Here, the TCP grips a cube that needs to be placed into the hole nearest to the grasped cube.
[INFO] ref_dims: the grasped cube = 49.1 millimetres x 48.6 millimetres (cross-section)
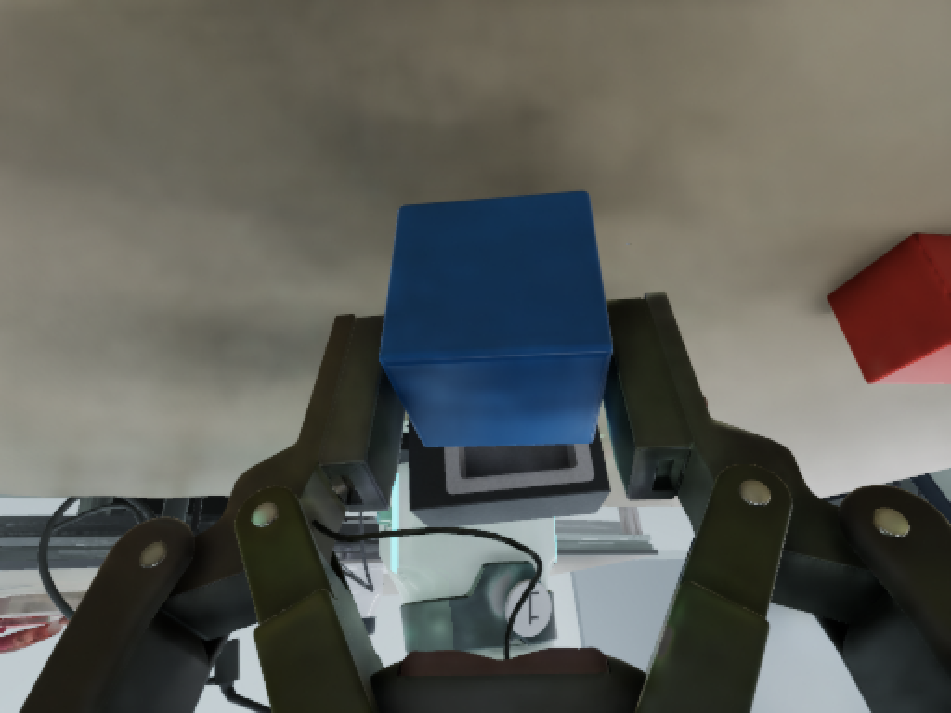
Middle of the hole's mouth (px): [512, 418]
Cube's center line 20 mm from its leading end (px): [501, 338]
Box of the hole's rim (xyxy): [453, 362, 577, 479]
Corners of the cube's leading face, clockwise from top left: [432, 315], [578, 307], [594, 445], [422, 450]
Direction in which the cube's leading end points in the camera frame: [0.11, 0.53, 0.84]
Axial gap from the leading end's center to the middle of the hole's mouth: 75.3 mm
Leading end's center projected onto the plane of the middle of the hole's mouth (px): [512, 445]

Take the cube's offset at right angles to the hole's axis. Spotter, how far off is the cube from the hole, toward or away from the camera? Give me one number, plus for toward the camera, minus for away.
+12.5 mm

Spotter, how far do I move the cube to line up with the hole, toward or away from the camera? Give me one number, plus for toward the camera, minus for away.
-12.5 mm

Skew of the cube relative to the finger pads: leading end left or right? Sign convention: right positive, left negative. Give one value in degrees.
0

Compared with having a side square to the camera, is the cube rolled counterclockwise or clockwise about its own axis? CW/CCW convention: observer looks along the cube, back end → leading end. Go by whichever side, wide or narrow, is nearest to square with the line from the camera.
Clockwise

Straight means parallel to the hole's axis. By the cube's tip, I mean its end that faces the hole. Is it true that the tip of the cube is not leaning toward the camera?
No

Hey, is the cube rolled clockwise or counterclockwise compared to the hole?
Clockwise

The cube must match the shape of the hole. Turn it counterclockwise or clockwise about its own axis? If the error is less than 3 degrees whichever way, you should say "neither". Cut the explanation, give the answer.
Counterclockwise

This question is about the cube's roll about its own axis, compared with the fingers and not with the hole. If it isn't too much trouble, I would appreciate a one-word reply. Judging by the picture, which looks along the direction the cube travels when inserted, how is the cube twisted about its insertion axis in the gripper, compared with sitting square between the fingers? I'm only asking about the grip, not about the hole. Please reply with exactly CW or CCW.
CW
